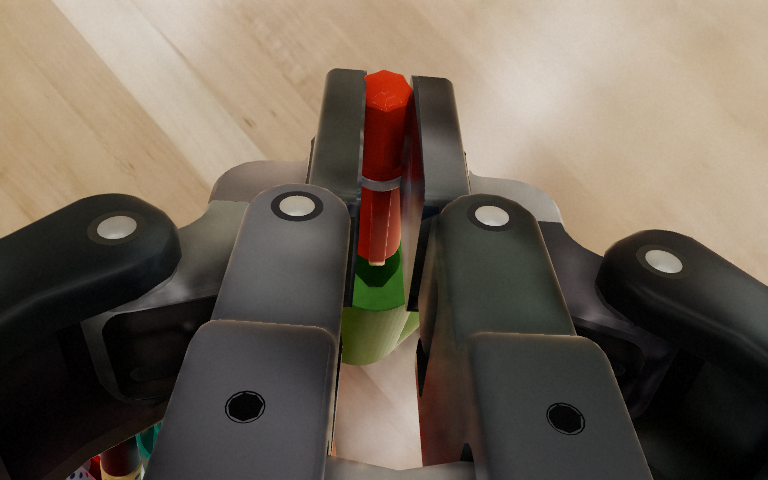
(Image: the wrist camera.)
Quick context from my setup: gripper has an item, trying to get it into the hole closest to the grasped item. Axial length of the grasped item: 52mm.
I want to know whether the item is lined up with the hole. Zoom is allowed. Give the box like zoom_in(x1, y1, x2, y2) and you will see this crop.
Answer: zoom_in(220, 100, 480, 360)
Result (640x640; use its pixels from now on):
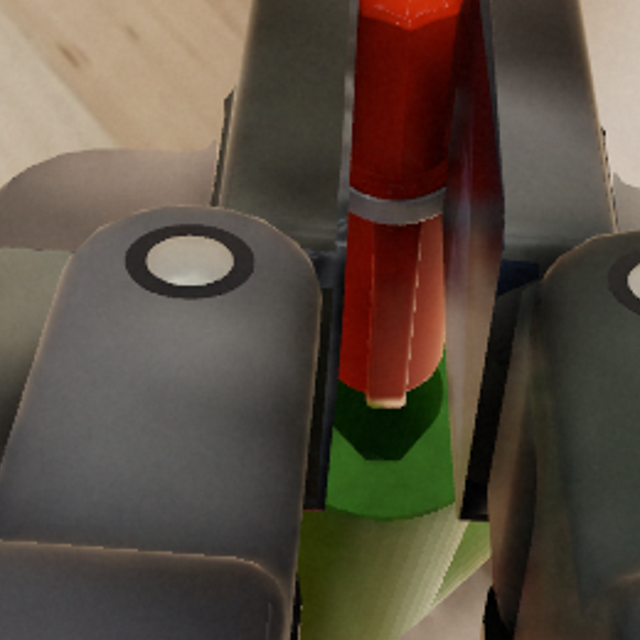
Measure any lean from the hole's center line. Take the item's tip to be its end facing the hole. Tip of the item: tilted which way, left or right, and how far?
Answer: 4.7° to the right
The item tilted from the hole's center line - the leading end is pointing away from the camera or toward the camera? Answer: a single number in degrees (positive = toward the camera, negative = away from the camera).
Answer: -1.2
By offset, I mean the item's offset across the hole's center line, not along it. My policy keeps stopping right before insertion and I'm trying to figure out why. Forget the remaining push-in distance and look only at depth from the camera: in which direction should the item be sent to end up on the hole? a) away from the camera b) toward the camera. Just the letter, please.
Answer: a
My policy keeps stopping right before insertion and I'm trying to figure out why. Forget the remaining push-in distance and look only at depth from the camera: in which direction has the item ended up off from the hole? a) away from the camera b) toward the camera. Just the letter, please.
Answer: b
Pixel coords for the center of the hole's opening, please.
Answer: (379, 394)
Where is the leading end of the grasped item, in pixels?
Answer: (383, 349)
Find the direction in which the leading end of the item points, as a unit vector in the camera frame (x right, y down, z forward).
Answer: [-0.04, 0.46, 0.89]
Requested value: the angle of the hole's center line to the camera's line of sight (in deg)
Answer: 26.5°
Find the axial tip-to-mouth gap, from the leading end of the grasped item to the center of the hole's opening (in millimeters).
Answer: 18.5 mm
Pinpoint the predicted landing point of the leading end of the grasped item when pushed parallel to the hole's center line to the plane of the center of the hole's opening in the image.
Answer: (362, 431)
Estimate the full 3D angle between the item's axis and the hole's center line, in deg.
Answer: 4.8°
